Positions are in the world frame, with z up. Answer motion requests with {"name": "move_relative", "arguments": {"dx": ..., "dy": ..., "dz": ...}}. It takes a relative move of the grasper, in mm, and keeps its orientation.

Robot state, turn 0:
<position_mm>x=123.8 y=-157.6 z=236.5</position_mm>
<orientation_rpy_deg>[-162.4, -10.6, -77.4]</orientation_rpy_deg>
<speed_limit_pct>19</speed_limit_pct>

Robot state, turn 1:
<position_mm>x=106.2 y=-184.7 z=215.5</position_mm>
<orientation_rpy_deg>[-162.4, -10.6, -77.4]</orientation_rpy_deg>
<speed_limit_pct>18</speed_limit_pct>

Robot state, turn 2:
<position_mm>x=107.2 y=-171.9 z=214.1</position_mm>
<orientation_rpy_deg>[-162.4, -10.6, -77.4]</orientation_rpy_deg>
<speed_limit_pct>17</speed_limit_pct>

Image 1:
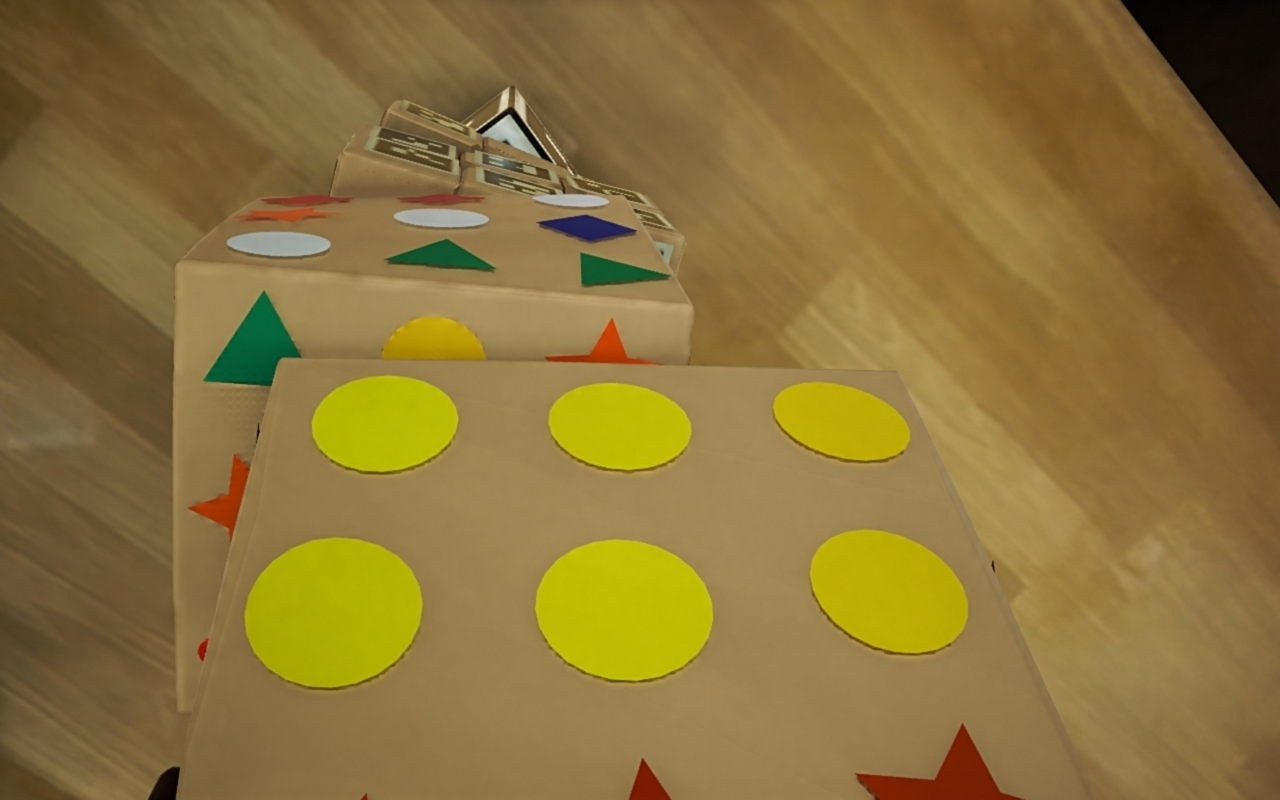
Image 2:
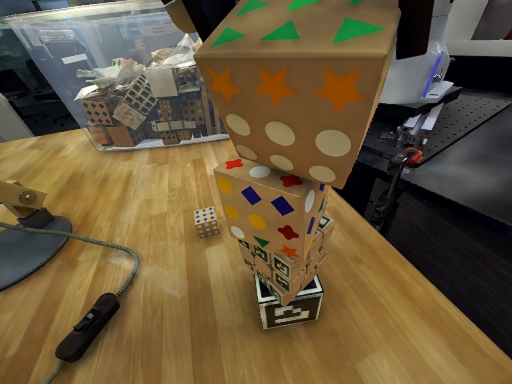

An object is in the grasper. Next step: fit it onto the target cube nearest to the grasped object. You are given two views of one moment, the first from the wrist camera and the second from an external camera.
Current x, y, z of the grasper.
x=107.2 y=-171.9 z=214.1
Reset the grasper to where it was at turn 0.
{"name": "move_relative", "arguments": {"dx": 16.6, "dy": 14.3, "dz": 22.4}}
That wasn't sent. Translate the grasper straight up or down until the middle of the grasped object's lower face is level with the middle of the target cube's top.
{"name": "move_relative", "arguments": {"dx": 0.0, "dy": 0.0, "dz": -15.5}}
